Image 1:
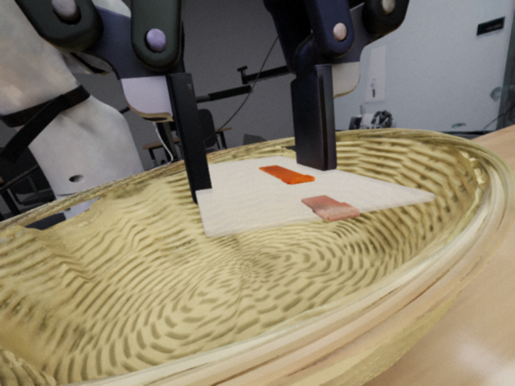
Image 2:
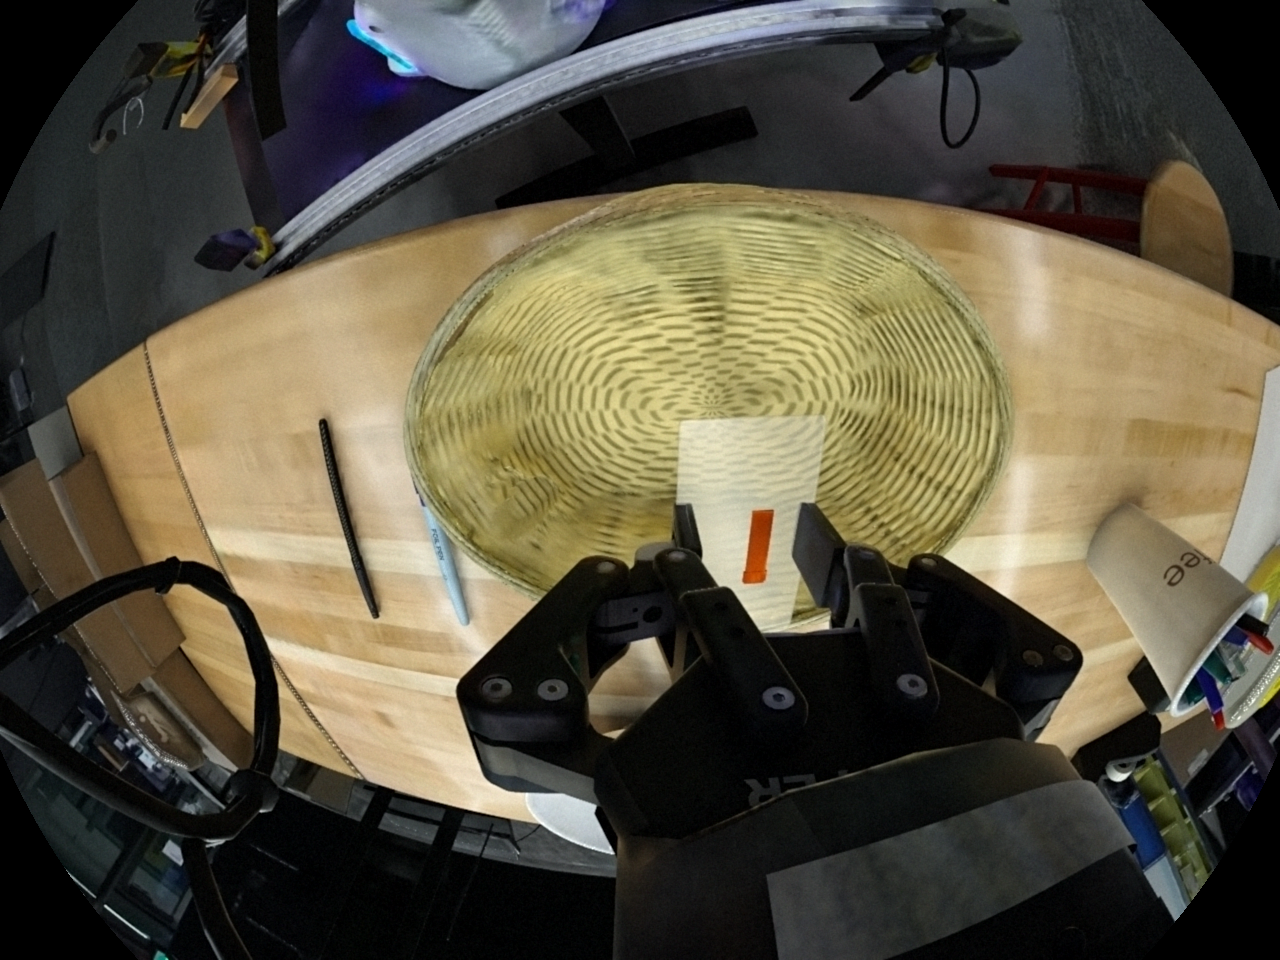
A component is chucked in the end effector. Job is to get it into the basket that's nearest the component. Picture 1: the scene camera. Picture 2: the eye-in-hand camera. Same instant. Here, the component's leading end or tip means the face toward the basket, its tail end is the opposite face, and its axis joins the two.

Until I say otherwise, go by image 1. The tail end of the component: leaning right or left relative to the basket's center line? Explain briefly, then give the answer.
Leading end at [263, 178]
10 mm back along its center line: [261, 150]
If it were straight, that would be at [258, 151]
The difference has a component of 3.3 px right
At about 2.84 px/mm, that's 3.3 / 2.84 = 1.2 mm
Its tail end leans asin(1.2 / 10) = 7° that way, so its leading end points left
Final answer: Right
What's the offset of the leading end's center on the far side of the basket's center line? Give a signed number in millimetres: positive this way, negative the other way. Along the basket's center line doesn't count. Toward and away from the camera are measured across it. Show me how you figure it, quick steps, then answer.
Image 1: leading end at [263, 178], basket at [226, 184]
Image 2: leading end at [743, 535], basket at [718, 459]
Let g be the gap along the axis, d the offset away from image 1's camera, and s the offset to the right in image 1
s ≈ 15.4 mm
In image 1 it looks -0.8 mm out along the axis: 0.96 g + 0.28 d - 0.02 s = -0.8
In image 2 it looks 28.2 mm out along the axis: 0.4 g - 0.86 d + 0.31 s = 28.2
Solving: g = 6.5 mm, d = -24.2 mm
Final answer: -24.2
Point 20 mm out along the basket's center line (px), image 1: [215, 141]
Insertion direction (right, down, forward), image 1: [0.19, 0.92, 0.34]
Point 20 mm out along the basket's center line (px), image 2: [720, 485]
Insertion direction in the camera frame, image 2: [0.10, -0.44, 0.89]
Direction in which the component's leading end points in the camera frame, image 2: [-0.02, -0.40, 0.92]
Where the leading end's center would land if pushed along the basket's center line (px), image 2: [741, 526]
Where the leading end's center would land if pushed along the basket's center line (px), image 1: [266, 194]
